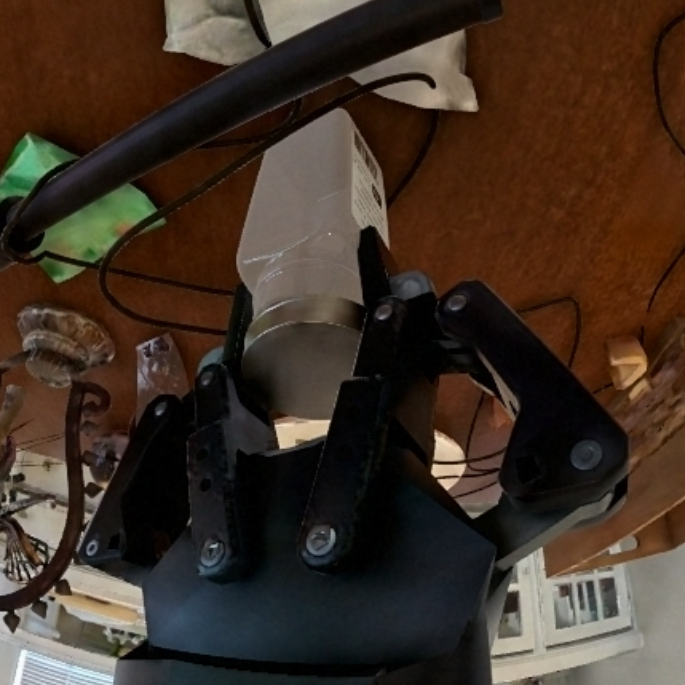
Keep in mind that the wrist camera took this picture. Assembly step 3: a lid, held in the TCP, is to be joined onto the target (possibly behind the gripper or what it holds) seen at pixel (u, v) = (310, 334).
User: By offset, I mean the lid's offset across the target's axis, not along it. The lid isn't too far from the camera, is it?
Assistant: Yes, it is.
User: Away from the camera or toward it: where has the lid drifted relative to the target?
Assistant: Away from it
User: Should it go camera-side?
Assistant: Yes.
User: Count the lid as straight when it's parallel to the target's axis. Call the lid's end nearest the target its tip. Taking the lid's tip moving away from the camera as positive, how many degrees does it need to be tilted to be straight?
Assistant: -6°
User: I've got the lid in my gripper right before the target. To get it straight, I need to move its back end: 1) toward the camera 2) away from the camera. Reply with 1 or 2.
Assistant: 2
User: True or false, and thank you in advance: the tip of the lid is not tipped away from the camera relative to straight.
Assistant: False
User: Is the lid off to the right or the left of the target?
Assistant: It's off to the right.
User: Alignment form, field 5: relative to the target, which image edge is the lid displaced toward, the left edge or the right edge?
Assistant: Right edge
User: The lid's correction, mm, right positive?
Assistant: -2.6 mm
